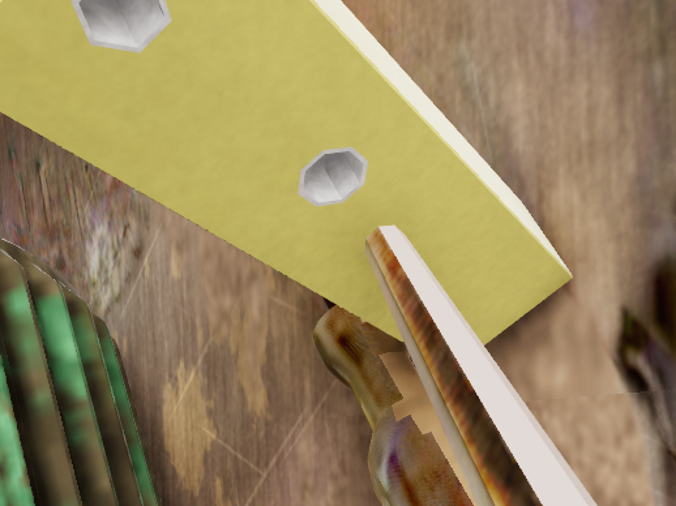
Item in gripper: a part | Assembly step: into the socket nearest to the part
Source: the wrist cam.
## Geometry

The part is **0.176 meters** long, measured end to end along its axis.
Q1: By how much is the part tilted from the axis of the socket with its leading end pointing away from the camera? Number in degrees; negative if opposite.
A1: 13

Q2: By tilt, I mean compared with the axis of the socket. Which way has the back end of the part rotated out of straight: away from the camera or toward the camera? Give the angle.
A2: Toward the camera, 13°

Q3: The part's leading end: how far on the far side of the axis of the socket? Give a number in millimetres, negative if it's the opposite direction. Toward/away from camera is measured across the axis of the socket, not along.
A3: -2.9

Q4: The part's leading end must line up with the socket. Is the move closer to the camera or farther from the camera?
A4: farther

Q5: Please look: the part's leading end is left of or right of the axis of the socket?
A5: right

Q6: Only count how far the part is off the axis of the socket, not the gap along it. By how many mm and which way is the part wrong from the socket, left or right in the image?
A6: 1.7 mm right
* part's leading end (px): (384,243)
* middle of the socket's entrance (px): (333,177)
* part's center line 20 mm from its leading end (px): (437,335)
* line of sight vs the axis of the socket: 47 degrees
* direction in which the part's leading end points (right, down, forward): [-0.39, -0.69, 0.61]
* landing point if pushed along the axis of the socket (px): (336,159)
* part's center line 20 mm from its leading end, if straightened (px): (449,354)
